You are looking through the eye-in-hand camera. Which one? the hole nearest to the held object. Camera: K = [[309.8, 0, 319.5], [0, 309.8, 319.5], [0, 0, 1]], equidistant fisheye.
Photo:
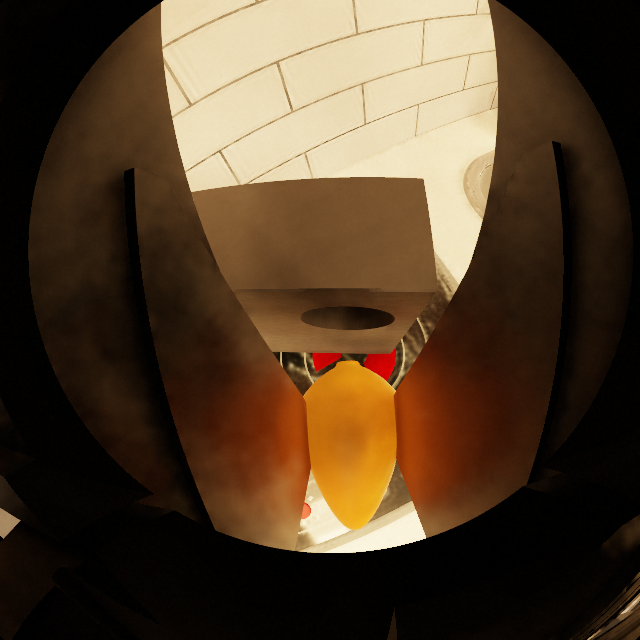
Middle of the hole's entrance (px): (347, 319)
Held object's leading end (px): (347, 361)
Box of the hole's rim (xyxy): [299, 306, 394, 330]
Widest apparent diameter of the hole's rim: 95 px
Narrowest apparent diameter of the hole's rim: 24 px
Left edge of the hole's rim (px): (300, 319)
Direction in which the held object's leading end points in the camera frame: [-0.05, -0.97, 0.25]
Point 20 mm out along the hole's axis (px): (345, 379)
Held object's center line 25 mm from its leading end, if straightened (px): (344, 438)
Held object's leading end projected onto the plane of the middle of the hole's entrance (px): (348, 318)
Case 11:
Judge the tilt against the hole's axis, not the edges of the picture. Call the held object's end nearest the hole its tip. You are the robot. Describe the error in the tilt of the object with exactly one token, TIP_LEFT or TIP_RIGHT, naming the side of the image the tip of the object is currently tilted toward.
TIP_LEFT
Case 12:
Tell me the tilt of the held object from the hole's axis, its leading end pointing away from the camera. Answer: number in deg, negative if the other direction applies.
0
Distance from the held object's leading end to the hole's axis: 1.8 mm
